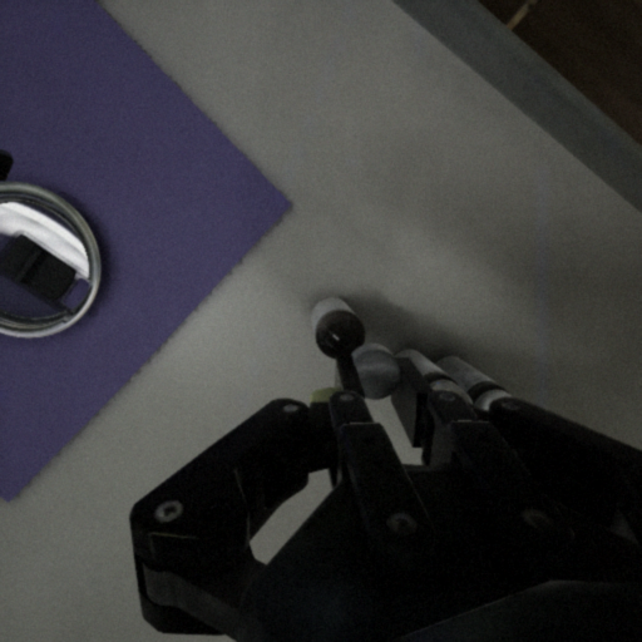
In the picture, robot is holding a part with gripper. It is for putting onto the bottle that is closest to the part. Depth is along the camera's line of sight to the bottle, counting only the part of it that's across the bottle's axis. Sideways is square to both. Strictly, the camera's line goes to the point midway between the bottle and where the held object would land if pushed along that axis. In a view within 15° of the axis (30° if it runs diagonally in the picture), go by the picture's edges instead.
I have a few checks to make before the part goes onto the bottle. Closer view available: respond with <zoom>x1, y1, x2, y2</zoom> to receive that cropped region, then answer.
<zoom>300, 300, 430, 430</zoom>
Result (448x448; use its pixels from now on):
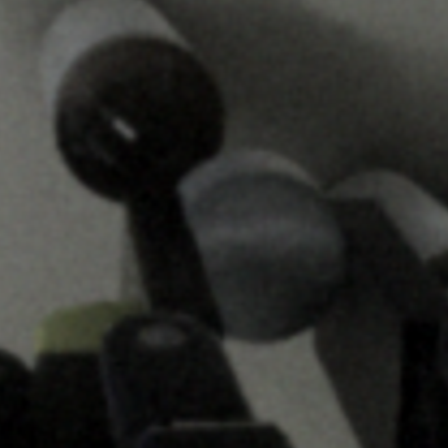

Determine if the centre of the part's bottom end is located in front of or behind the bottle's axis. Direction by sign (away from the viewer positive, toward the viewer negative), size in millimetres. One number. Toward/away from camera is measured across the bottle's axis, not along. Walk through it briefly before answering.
Leading end at (244, 230), bottle at (148, 137)
Gap along the axis ≈ 6.7 mm
Pushed straight on, it lands at (235, 216)
Its miss has a component of 112.2 px away from the viewer
Scale that way ≈ 7.29 px/mm
Offset = 112.2 / 7.29 = 15.4 mm
Answer: 15.4

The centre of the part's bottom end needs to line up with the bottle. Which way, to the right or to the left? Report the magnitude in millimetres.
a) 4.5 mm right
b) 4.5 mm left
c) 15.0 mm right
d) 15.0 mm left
b
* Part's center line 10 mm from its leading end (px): (259, 253)
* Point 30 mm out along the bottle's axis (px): (179, 196)
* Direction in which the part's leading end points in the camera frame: [-0.06, -0.16, 0.99]
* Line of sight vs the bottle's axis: 14°
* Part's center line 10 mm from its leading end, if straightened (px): (259, 254)
